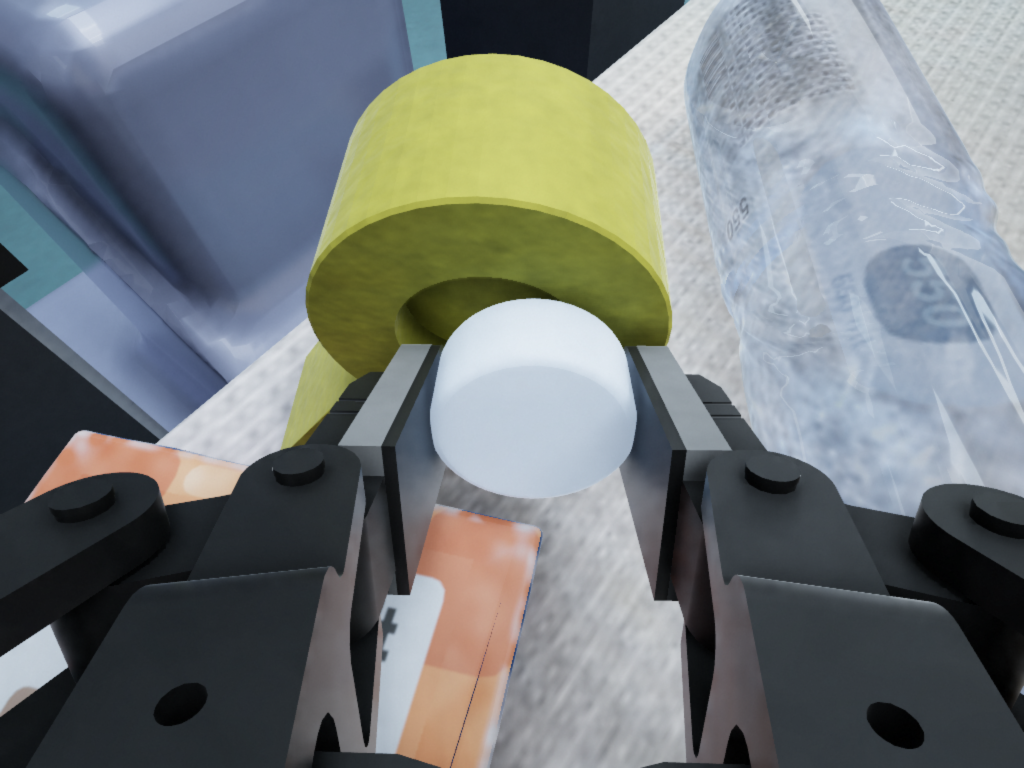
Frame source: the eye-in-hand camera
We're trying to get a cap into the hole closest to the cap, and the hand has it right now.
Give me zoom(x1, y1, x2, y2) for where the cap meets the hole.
zoom(250, 70, 780, 600)
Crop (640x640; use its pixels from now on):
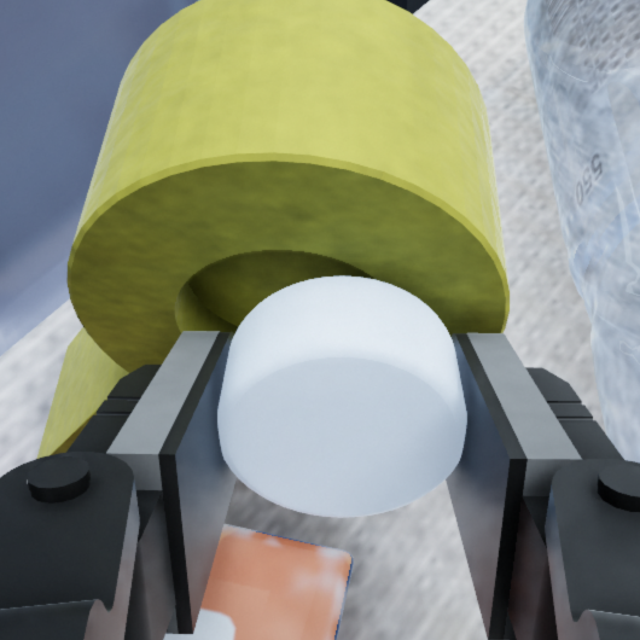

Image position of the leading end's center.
(341, 366)

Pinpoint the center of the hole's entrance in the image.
(288, 326)

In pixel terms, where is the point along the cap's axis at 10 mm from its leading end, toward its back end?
(341, 416)

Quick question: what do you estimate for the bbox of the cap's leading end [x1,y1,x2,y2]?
[229, 271, 454, 443]

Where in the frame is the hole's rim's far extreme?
(288, 383)

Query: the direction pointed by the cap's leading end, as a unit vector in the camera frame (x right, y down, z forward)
[0.03, -0.67, 0.74]

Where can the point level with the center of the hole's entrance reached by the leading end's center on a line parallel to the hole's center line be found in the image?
(342, 329)

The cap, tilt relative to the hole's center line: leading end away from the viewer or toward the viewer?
away

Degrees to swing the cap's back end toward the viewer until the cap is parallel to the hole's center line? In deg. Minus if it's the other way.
-17

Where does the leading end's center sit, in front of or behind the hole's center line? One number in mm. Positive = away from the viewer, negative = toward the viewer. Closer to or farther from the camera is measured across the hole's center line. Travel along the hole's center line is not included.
0.0
